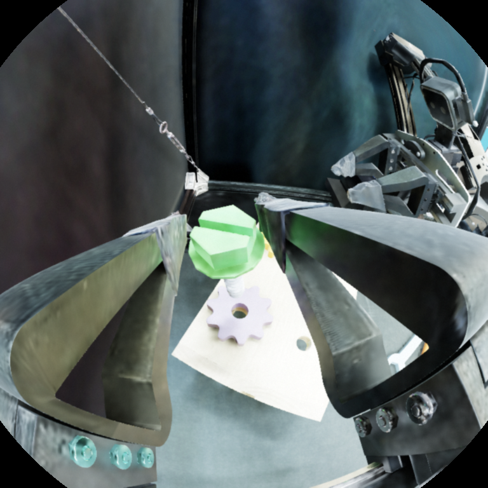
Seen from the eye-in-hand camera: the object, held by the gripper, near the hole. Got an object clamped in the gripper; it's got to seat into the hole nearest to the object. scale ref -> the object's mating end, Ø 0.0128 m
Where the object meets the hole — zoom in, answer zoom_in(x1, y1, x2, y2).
zoom_in(180, 230, 280, 330)
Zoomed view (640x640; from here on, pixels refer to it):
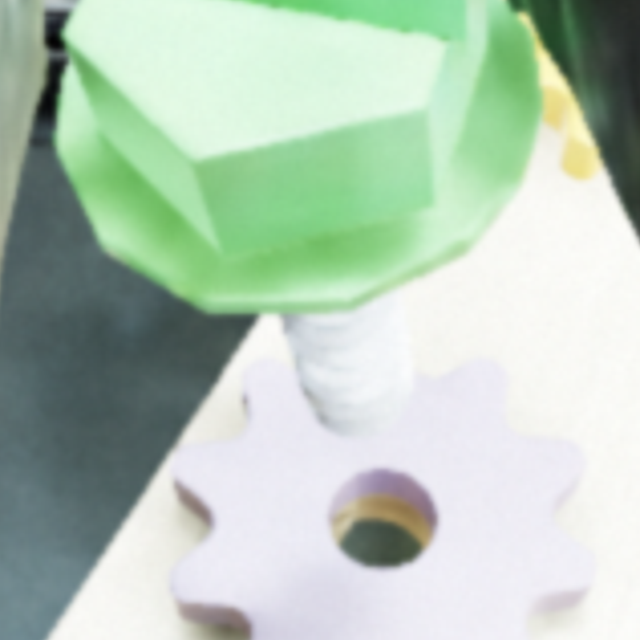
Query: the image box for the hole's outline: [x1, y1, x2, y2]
[328, 468, 437, 568]
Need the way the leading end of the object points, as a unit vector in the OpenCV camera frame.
[0.06, 0.60, 0.80]
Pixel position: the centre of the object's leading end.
(358, 389)
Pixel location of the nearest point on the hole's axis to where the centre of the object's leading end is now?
(399, 387)
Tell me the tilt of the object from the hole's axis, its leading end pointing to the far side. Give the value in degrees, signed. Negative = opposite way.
3.6
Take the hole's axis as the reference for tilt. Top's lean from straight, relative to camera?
3.6° toward the camera.
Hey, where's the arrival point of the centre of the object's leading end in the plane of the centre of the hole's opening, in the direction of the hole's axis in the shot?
(349, 519)
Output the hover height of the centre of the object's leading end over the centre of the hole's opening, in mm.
35
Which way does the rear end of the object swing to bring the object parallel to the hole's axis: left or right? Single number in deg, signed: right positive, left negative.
6.7
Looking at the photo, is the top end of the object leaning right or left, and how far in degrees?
Left, 6.7°
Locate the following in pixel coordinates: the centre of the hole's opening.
(382, 517)
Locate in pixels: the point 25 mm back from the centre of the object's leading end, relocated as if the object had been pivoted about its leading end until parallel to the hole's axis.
(368, 252)
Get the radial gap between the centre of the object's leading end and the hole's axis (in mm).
4
